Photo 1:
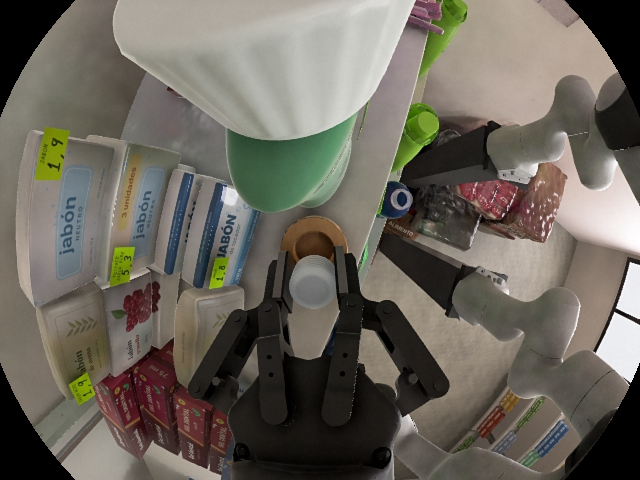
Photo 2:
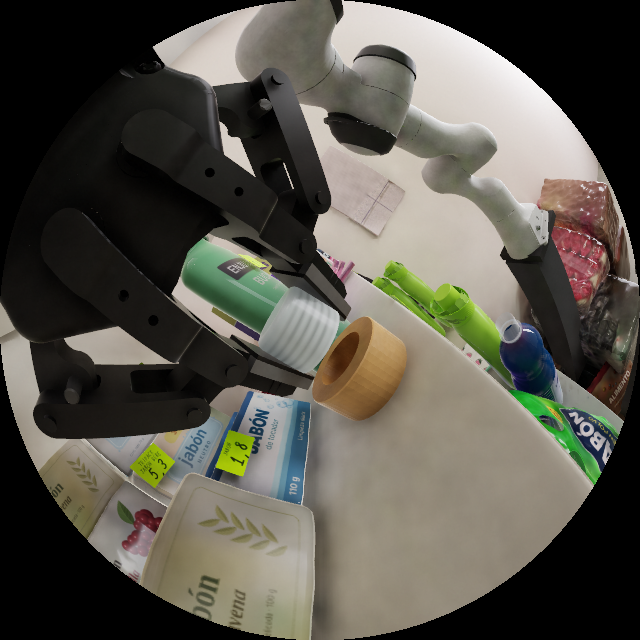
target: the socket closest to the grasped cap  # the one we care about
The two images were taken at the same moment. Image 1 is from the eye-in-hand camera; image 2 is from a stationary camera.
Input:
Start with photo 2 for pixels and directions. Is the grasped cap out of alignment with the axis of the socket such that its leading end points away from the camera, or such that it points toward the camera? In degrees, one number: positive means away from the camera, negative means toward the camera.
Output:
+6
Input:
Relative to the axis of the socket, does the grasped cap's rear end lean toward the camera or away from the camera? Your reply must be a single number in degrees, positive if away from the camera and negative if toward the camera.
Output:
-6
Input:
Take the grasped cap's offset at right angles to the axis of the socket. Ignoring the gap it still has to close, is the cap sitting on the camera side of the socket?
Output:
Yes
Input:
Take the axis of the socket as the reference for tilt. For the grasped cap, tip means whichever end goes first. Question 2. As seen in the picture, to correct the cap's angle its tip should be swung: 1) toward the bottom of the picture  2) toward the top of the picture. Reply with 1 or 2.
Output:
1
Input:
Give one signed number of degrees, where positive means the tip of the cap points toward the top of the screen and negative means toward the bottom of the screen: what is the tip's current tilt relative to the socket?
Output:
3
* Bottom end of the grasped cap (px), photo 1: [314, 275]
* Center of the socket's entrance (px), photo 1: [313, 251]
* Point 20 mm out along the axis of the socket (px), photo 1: [312, 257]
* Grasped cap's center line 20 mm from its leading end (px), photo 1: [312, 288]
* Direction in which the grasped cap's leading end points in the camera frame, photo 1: [0.06, -0.26, 0.96]
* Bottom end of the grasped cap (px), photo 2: [318, 341]
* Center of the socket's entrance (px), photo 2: [339, 357]
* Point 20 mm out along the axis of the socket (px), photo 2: [306, 336]
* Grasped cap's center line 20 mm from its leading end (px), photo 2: [278, 318]
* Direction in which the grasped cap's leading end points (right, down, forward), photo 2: [0.82, 0.50, 0.28]
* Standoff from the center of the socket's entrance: 17.0 mm
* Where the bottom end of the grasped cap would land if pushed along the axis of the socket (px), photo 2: [349, 361]
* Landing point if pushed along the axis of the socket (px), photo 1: [315, 268]
